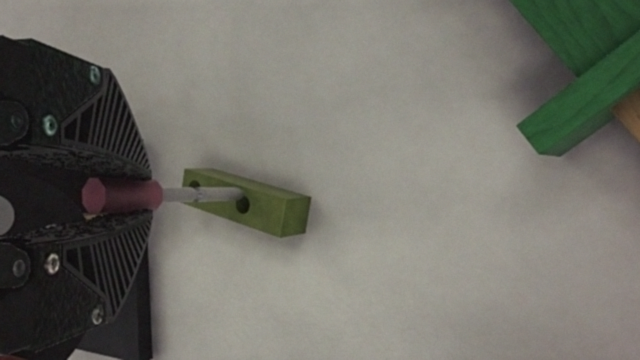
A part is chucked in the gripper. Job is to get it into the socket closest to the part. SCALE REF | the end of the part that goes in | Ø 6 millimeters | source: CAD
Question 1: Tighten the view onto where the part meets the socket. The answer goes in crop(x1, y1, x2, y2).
crop(180, 140, 280, 240)
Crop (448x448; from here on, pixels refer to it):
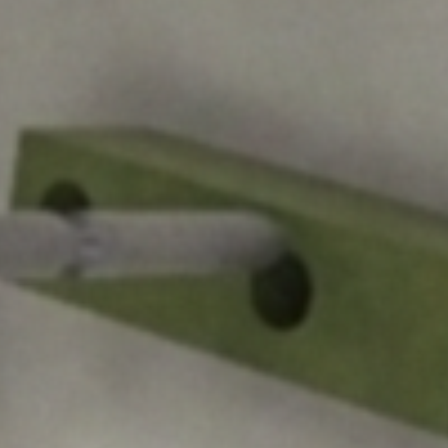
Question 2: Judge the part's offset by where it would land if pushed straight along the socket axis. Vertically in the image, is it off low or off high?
High
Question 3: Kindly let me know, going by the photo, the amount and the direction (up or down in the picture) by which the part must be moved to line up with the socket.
Down, 5.0 mm
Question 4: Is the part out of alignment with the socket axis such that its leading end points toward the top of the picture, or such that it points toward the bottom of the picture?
Down
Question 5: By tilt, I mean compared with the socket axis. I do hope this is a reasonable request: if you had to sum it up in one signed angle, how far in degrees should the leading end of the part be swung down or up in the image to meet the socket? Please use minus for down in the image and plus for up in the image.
+2°
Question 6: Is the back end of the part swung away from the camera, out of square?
No
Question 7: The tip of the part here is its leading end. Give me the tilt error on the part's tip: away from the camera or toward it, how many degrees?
Away from the camera, 4°
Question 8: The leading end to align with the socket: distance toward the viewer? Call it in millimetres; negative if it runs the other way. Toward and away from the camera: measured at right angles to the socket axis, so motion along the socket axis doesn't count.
-0.4
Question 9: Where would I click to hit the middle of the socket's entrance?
(281, 289)
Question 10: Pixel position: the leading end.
(277, 242)
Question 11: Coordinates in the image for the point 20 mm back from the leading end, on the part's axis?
(150, 243)
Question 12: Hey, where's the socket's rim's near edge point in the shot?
(313, 287)
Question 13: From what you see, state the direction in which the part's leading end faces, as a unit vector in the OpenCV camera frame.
[0.49, 0.01, 0.87]
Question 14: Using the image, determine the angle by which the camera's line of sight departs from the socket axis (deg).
42
